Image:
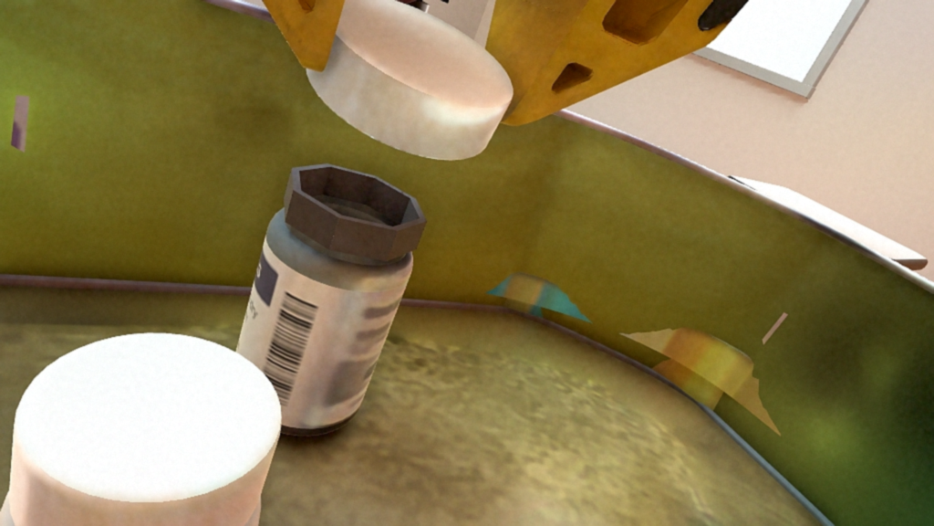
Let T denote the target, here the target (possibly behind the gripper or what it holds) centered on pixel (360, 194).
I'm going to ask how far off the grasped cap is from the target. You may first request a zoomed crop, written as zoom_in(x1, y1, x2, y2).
zoom_in(180, 0, 530, 350)
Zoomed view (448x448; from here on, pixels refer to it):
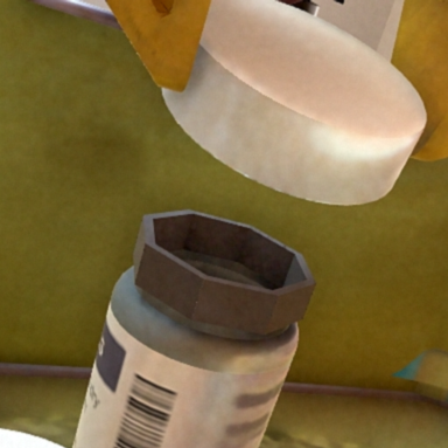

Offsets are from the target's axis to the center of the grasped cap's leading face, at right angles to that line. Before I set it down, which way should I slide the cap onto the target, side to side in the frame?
Left

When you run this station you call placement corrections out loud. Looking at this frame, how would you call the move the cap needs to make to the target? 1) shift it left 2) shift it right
1

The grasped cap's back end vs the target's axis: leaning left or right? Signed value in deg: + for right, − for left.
+4

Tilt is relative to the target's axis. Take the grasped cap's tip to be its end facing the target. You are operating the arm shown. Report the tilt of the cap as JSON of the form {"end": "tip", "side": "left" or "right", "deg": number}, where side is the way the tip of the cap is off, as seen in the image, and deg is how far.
{"end": "tip", "side": "left", "deg": 4}

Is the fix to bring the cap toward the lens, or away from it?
Away from the lens, 5 mm.

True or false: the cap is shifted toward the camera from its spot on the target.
True

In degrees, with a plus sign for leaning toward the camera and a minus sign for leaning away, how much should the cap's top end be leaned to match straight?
-14°

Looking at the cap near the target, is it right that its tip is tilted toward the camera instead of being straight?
No

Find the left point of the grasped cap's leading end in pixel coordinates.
[164, 76]

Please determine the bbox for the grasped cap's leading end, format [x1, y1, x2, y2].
[160, 61, 393, 207]

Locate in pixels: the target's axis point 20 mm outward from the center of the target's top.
[271, 123]

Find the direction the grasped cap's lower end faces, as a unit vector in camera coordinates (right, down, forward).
[-0.43, 0.69, 0.58]

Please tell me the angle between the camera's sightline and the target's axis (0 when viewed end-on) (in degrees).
69 degrees

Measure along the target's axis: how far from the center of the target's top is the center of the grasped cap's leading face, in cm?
2.1 cm

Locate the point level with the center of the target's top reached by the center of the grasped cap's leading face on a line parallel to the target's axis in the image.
[238, 266]

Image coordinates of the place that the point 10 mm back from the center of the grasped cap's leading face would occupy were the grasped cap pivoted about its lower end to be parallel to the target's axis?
[307, 56]

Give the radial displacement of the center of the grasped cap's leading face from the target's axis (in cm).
0.6 cm
